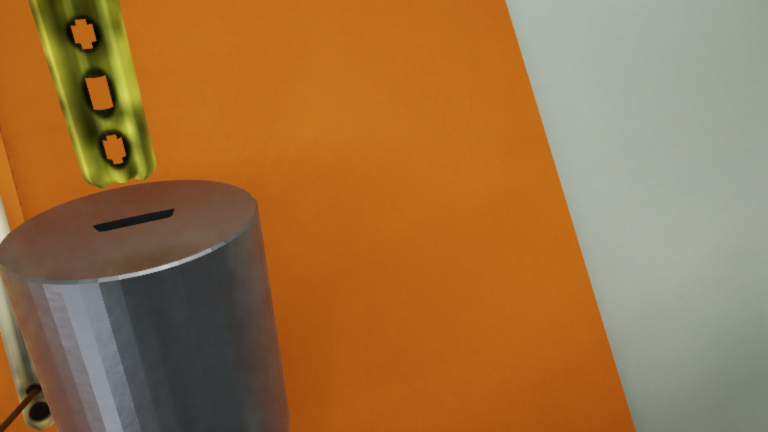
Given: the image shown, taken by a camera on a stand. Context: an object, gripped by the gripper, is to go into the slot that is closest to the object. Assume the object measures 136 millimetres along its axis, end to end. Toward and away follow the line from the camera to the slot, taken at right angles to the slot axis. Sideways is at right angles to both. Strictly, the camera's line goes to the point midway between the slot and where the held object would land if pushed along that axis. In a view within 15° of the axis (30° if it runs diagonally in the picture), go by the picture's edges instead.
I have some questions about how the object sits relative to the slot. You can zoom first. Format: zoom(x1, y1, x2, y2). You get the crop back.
zoom(0, 10, 320, 330)
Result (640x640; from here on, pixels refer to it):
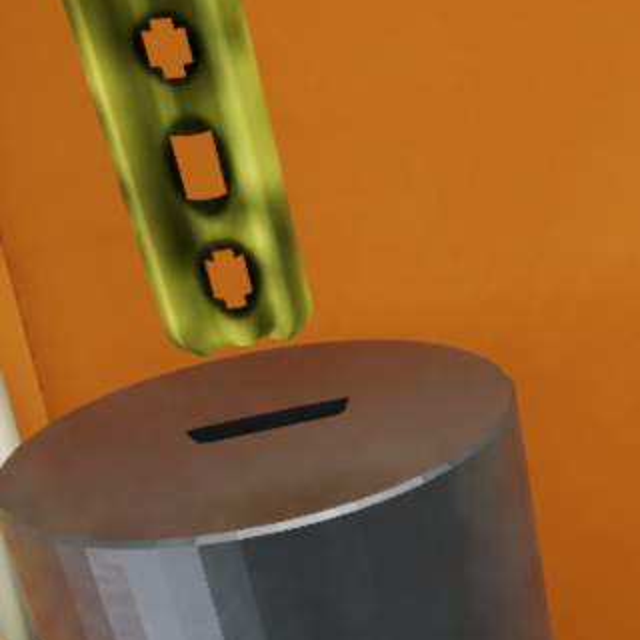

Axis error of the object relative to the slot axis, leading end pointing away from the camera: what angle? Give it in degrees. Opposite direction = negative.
7

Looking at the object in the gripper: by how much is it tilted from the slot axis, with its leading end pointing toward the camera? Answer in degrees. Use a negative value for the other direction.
-7

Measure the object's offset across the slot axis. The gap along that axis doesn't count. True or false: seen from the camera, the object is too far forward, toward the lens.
True

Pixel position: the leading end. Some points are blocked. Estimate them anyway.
(247, 343)

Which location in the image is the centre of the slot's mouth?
(270, 420)

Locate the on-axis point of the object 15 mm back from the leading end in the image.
(208, 198)

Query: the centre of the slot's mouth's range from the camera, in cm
13.1 cm

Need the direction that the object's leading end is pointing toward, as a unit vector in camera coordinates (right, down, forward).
[0.00, 0.86, 0.51]

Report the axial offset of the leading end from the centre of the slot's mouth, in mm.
11 mm

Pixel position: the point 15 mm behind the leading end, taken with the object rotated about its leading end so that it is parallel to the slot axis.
(209, 193)

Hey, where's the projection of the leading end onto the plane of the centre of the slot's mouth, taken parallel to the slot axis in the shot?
(271, 440)
